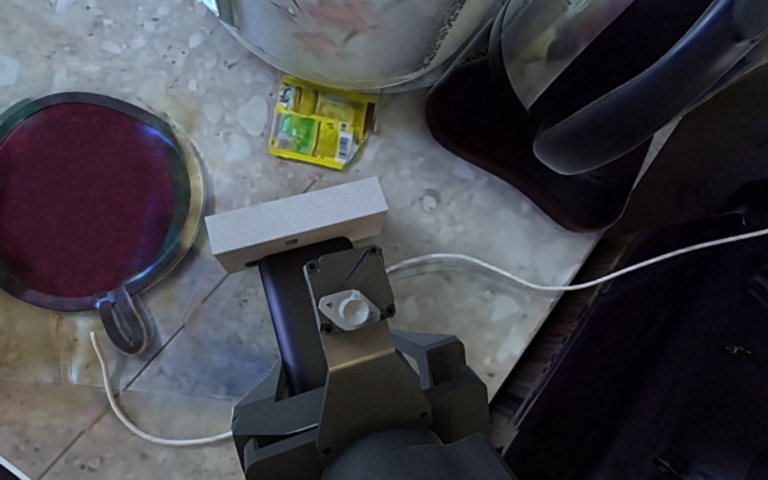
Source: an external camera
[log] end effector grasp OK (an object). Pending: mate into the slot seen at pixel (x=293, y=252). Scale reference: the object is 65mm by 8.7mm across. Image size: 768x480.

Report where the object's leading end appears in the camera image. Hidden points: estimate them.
(303, 246)

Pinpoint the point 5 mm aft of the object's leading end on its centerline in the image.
(305, 253)

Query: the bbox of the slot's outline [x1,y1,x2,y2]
[243, 237, 340, 268]

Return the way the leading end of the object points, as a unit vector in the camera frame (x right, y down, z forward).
[-0.32, -0.90, 0.30]

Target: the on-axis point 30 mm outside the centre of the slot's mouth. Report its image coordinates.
(305, 293)

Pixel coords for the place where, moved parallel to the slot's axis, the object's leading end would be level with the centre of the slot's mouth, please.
(303, 246)

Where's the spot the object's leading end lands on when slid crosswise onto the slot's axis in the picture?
(293, 252)

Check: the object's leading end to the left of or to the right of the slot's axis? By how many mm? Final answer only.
Right, 8 mm

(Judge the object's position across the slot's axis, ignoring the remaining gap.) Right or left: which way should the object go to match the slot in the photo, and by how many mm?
Left, 8 mm

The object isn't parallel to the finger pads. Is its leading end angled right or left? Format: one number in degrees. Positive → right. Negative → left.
-1

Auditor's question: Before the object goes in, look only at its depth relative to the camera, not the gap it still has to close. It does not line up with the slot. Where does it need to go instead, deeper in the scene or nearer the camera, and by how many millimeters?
Deeper in the scene, 7 mm

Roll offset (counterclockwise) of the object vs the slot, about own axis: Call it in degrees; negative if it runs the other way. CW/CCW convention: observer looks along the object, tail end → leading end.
-1
